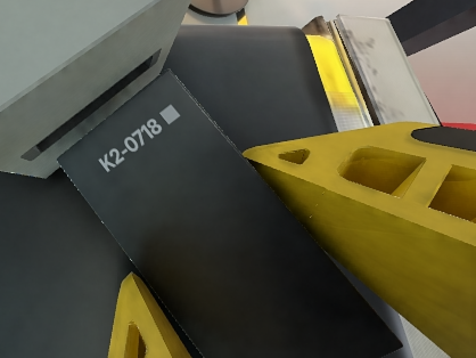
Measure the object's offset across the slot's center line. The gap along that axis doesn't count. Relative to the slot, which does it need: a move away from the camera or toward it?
away
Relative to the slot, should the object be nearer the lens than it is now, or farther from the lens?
Farther
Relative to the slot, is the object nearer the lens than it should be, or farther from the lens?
Nearer
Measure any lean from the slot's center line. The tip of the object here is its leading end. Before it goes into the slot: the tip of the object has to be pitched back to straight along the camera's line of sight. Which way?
Away from the lens
